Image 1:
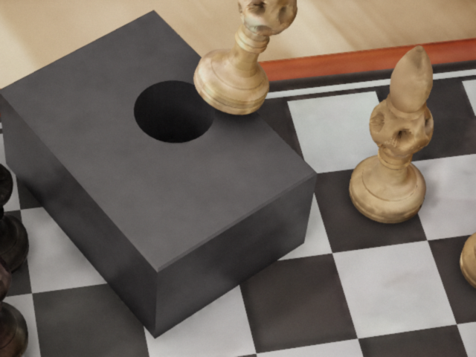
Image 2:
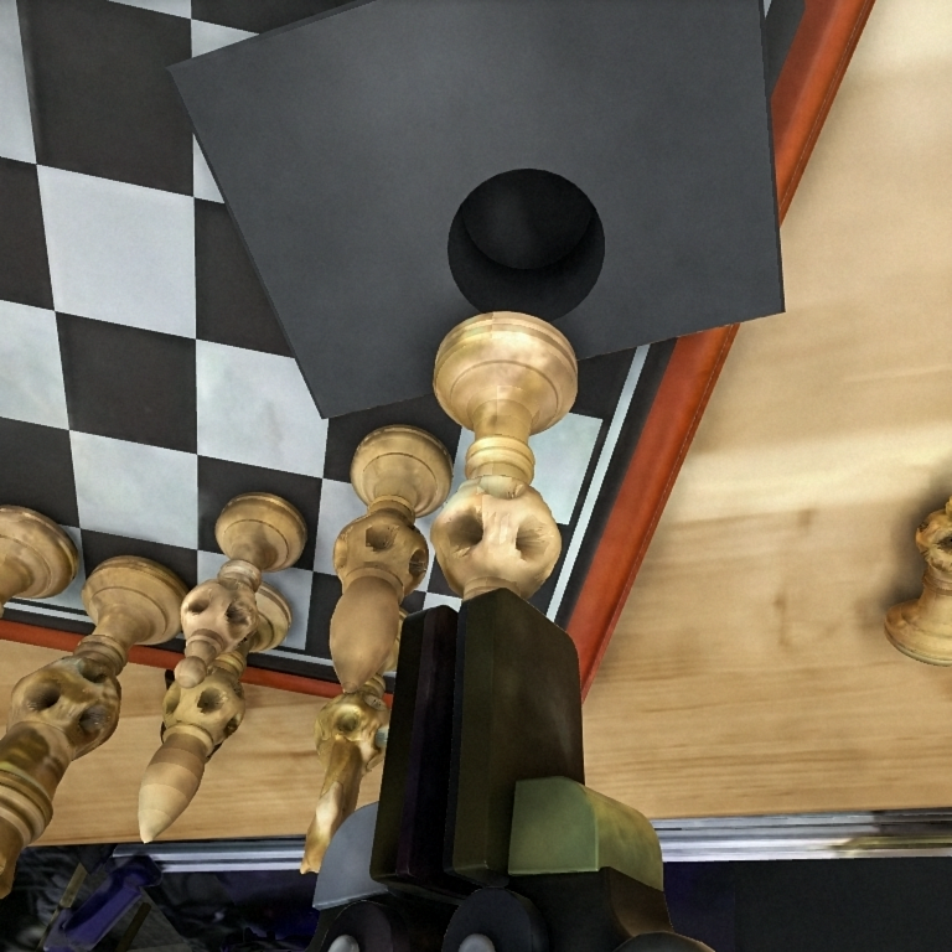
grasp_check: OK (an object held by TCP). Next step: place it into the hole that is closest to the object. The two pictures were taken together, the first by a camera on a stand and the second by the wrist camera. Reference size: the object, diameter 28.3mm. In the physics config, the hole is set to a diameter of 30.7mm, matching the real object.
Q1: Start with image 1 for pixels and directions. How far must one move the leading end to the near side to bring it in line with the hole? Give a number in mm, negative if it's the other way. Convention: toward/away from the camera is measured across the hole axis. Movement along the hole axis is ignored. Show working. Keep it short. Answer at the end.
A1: Image 1: leading end at (228, 88), hole at (174, 111)
Image 2: leading end at (506, 365), hole at (525, 251)
Let g be the gap along the axis, d the offset away from image 1's camera, and s the offset to the right in image 1
s ≈ 19.8 mm
In image 1 it looks 9.7 mm out along the axis: 0.64 g + 0.77 d - 0.02 s = 9.7
In image 2 it looks -3.4 mm across the axis (right is positive): 0.9 d - 0.43 s = -3.4
Solving: g = 8.9 mm, d = 5.7 mm
Final answer: 5.7

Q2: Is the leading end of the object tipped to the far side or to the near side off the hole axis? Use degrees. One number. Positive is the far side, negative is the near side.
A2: -6

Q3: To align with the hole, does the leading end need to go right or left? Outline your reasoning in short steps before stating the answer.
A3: Leading end at (228, 88), hole at (174, 111)
Gap along the axis ≈ 8.9 mm
Pushed straight in, it lands at (226, 103)
Its miss has a component of 51.9 px right
Scale that way ≈ 2.62 px/mm
Offset = 51.9 / 2.62 = 19.8 mm
Final answer: Left

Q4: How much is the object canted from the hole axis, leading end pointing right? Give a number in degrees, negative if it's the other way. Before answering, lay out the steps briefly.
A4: Leading end at (228, 88)
30 mm back along its center line: (255, 32)
If it were straight, that would be at (233, 34)
The difference has a component of 21.9 px right
At about 2.77 px/mm, that's 21.9 / 2.77 = 7.9 mm
Its tail end leans asin(7.9 / 30) = 15° that way, so its leading end points left
Final answer: -15
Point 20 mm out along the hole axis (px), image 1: (176, 76)
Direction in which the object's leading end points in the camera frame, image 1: [-0.33, 0.63, 0.70]
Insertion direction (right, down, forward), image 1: [-0.07, 0.60, 0.80]
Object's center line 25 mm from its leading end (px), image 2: (498, 458)
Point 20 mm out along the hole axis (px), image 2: (524, 286)
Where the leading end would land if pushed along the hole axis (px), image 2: (507, 347)
